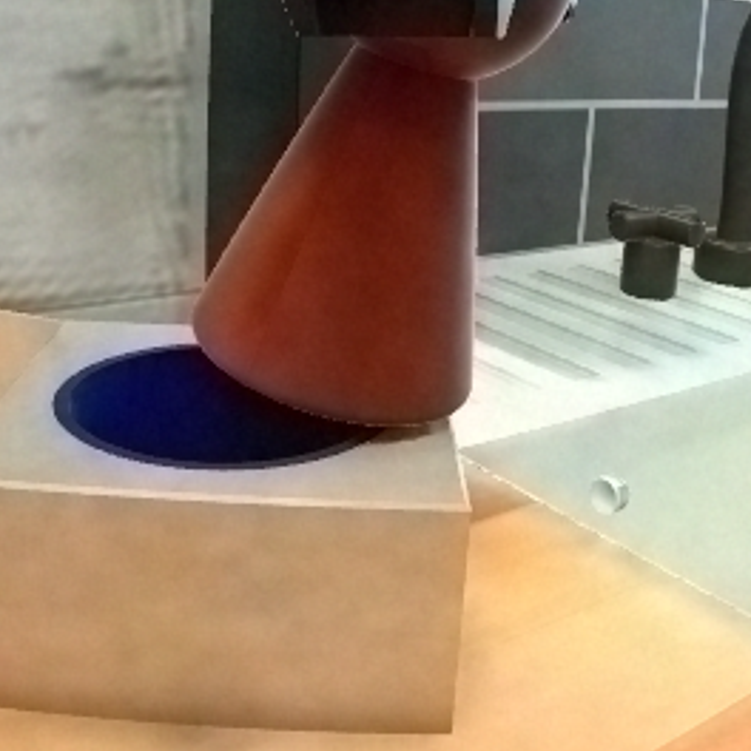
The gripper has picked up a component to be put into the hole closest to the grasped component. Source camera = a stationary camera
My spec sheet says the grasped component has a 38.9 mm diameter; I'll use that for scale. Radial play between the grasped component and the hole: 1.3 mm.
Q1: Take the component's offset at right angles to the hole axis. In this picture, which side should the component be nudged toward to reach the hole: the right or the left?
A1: It should be nudged toward the left.
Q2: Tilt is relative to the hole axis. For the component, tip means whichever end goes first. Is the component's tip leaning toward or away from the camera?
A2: It's leaning away from the camera.
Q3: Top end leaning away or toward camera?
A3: toward
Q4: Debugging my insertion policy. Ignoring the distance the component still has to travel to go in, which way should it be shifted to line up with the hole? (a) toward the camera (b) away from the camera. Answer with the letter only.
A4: a
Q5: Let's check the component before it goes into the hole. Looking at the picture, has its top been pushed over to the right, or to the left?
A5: Right
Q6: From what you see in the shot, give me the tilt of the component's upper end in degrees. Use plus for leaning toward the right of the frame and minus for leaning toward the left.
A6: 12.7°
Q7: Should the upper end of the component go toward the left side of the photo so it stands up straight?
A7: Yes
